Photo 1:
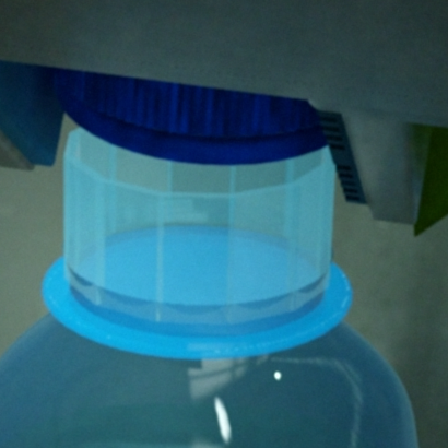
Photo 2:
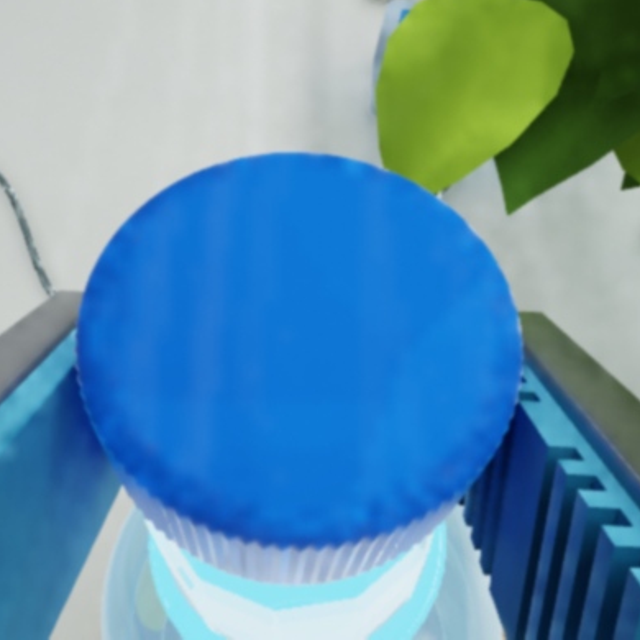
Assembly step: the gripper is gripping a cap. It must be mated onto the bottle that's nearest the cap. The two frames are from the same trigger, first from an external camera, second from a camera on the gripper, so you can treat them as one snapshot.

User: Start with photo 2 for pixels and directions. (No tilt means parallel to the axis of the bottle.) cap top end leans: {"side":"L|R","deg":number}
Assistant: {"side":"R","deg":3.2}
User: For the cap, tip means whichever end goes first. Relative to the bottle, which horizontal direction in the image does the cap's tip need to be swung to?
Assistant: Right
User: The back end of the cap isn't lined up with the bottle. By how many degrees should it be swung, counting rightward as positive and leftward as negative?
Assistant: -3.2°
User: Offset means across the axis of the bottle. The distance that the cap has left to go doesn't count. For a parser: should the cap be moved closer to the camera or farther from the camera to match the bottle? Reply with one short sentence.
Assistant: It should be moved closer to the camera.
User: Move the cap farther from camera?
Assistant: No
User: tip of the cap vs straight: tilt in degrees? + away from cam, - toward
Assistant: +7.1°
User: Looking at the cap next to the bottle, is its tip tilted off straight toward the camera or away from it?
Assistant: Its tip is tilted off away from the camera.
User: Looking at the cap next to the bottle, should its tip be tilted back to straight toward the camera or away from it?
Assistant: Its tip should be tilted back toward the camera.
